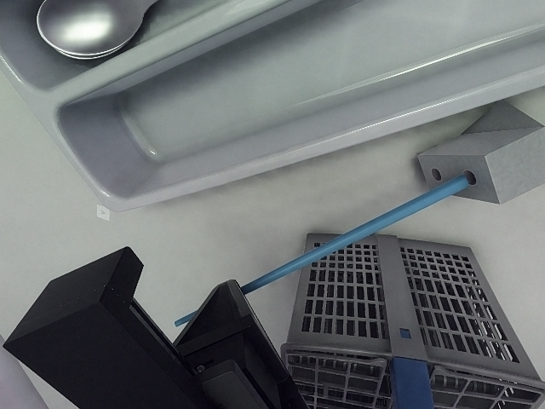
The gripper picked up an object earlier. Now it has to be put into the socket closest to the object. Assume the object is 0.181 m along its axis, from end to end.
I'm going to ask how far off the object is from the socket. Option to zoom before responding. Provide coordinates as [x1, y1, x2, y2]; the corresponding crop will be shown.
[400, 130, 500, 230]
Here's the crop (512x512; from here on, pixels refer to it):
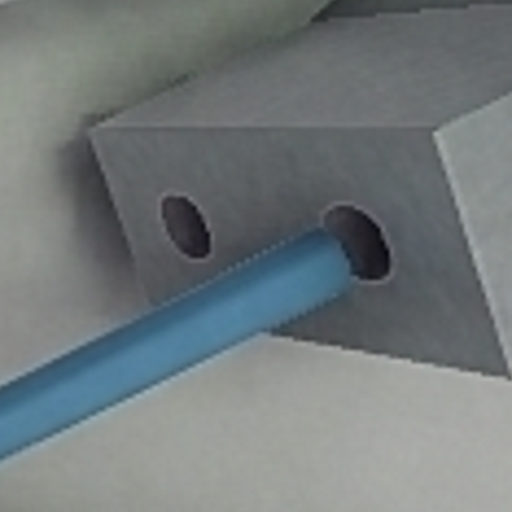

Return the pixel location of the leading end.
[331, 258]

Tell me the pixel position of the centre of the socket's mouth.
[357, 243]

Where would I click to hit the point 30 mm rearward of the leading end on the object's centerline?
[91, 377]

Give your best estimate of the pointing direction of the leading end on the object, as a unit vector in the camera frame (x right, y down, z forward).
[0.90, -0.44, 0.03]

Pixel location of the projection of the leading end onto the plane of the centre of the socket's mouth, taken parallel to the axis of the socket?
[349, 250]

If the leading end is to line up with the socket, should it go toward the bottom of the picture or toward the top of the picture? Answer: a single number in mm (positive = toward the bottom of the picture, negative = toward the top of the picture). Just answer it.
-0.3

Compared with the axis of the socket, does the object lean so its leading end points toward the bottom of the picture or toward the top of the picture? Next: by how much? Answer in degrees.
Up, 1°

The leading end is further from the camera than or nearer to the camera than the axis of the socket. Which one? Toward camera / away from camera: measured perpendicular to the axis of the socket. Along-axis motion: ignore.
Further

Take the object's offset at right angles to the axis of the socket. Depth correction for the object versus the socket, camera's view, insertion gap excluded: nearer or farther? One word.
nearer
